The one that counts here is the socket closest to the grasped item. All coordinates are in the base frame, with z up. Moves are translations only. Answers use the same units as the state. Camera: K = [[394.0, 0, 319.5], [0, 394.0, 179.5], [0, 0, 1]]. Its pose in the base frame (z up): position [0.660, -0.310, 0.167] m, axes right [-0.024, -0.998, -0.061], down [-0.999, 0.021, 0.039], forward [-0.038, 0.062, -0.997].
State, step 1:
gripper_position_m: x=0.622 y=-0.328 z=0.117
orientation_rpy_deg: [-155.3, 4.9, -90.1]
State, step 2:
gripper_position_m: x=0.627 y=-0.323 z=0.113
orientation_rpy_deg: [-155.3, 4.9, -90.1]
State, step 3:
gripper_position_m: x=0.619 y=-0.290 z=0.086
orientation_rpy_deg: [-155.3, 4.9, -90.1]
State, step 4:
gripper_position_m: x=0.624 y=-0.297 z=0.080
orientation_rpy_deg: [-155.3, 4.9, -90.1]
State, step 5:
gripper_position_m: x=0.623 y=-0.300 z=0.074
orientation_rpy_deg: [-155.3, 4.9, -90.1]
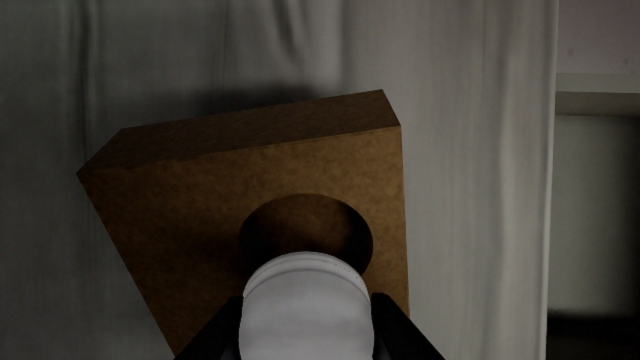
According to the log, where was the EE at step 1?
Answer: x=0.622 y=-0.328 z=0.117

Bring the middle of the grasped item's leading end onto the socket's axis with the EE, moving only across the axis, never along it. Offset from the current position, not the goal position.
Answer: x=0.009 y=0.000 z=0.005
